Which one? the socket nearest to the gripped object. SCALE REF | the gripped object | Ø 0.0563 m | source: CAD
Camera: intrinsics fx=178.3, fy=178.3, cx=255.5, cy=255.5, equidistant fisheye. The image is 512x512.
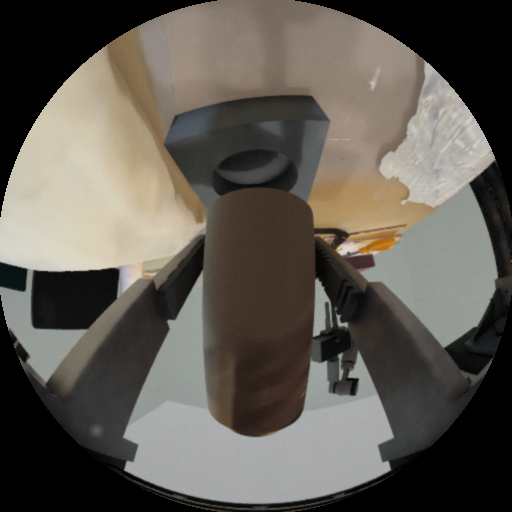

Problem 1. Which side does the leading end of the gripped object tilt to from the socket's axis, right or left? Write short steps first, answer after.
Leading end at (260, 217)
50 mm back along its center line: (258, 314)
If it were straight, that would be at (270, 313)
The difference has a component of 12.0 px left
At about 2.1 px/mm, that's 12.0 / 2.1 = 5.7 mm
Its back end leans asin(5.7 / 50) = 7° that way, so its leading end points right
Final answer: Right
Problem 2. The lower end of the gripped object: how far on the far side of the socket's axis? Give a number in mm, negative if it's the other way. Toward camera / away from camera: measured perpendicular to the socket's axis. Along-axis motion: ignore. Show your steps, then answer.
Leading end at (260, 217), socket at (255, 181)
Gap along the axis ≈ 32.3 mm
Pushed straight in, it lands at (254, 173)
Its miss has a component of 8.5 px towards the camera
Scale that way ≈ 0.97 px/mm
Offset = 8.5 / 0.97 = 8.8 mm
Final answer: -8.8
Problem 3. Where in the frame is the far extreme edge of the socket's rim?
(257, 203)
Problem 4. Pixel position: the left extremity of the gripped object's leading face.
(210, 219)
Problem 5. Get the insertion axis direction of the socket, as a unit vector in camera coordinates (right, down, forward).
[-0.09, -0.96, 0.26]
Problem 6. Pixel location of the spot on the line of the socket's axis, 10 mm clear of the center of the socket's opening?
(256, 193)
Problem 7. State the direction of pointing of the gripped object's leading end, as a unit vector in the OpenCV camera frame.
[0.02, -0.96, 0.27]
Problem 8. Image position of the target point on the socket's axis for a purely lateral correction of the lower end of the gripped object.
(260, 224)
